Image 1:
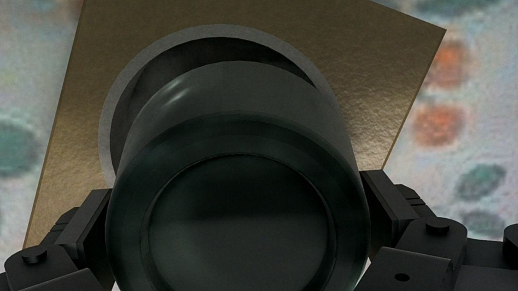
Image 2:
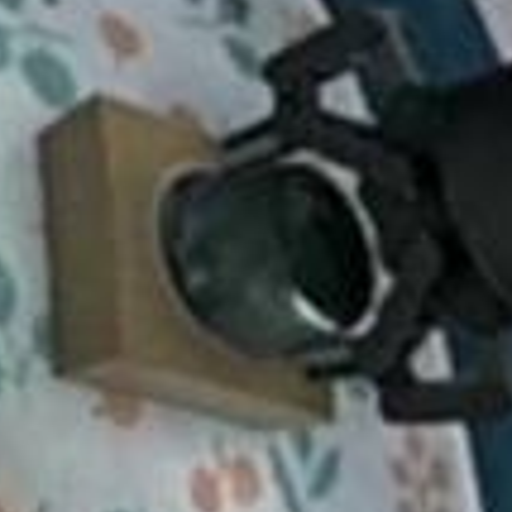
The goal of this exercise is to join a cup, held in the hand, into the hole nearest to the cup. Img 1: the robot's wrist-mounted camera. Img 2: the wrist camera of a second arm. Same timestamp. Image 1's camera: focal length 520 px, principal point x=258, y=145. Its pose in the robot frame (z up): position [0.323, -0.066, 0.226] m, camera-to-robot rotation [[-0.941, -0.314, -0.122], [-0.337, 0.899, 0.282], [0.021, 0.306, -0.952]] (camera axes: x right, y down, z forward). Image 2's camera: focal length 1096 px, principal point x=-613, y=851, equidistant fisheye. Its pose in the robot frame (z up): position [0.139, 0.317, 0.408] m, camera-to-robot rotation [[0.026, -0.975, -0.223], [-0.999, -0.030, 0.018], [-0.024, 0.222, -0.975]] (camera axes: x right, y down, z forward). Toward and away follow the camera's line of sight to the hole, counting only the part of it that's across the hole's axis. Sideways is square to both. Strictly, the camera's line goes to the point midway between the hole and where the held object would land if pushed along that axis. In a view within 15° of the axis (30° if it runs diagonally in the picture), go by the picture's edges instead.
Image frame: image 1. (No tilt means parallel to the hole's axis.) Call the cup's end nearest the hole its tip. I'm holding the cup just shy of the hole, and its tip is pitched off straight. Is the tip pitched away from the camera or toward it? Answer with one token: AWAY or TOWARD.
AWAY

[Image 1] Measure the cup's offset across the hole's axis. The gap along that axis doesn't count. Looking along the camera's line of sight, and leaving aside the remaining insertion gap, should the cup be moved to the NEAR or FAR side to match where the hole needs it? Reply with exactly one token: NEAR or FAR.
NEAR

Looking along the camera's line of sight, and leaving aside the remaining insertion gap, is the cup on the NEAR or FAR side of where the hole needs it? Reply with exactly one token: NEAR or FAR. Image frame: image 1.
FAR

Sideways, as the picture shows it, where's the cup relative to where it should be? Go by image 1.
Too far right

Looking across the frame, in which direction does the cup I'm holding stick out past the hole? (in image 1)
To the right.
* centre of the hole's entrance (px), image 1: x=222, y=150
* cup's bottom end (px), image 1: x=239, y=177
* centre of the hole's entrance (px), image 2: x=229, y=259
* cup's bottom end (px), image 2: x=242, y=267
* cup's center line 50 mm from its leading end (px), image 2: x=327, y=243
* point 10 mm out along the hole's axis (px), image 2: x=244, y=253
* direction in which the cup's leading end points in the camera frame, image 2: [-0.01, -0.23, 0.97]
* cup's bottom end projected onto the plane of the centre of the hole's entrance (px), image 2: x=225, y=273
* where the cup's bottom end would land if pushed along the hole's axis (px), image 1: x=239, y=165

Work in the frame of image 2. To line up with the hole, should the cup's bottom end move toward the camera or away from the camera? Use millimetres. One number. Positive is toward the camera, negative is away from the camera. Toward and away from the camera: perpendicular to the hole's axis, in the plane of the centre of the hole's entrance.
-6.5

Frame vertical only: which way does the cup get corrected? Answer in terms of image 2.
Toward the top

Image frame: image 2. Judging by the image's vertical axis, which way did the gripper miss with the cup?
Down
